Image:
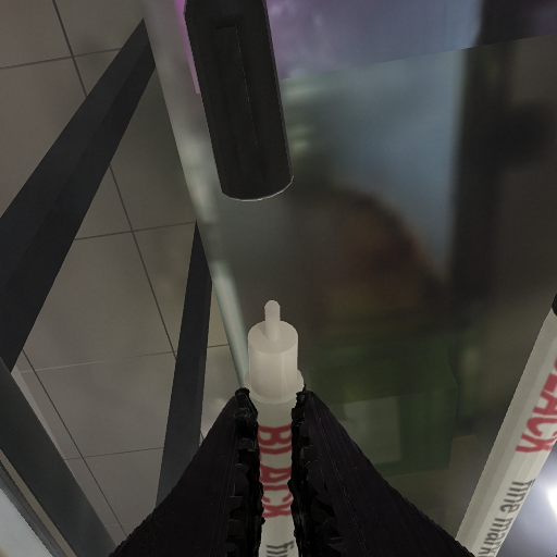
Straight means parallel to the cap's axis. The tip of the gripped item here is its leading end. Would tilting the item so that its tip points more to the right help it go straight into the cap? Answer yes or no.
no
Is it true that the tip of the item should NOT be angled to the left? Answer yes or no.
no
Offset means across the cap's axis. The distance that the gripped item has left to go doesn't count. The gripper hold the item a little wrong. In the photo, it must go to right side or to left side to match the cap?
Right side
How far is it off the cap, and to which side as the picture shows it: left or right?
1.0 mm to the left
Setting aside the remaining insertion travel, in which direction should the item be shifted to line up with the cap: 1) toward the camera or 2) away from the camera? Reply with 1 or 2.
2
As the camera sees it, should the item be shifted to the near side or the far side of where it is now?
the far side
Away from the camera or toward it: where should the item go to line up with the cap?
Away from it
